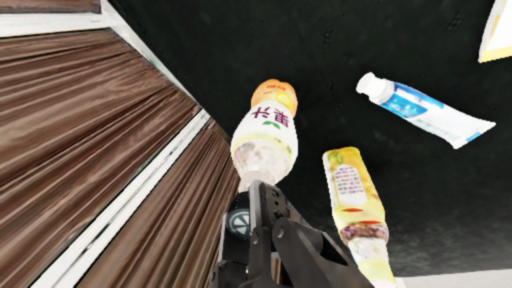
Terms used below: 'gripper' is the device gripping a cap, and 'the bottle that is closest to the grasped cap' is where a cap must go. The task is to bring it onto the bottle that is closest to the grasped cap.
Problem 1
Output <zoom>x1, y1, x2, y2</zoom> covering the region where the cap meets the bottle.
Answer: <zoom>210, 150, 310, 250</zoom>
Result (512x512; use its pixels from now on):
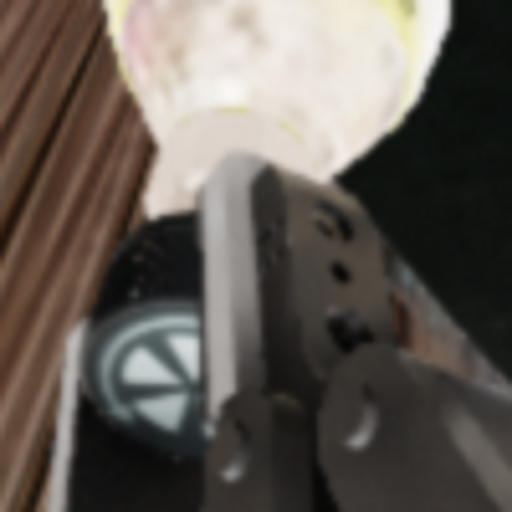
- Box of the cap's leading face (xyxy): [106, 209, 322, 372]
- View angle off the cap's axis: 46°
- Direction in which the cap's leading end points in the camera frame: [0.14, -0.45, 0.88]

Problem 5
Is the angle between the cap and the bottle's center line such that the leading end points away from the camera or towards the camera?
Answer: Away

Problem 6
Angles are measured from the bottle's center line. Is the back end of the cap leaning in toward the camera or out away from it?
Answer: toward
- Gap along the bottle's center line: 10.5 mm
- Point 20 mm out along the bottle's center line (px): (199, 342)
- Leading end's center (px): (213, 295)
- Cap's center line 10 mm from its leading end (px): (201, 350)
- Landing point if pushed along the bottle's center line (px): (226, 237)
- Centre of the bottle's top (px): (225, 226)

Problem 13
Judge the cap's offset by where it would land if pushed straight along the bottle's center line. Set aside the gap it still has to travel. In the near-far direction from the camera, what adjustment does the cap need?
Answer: Move it nearer the camera.

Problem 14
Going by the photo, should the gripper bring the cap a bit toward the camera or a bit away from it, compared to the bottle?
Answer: A bit toward the camera, 2.5 mm.
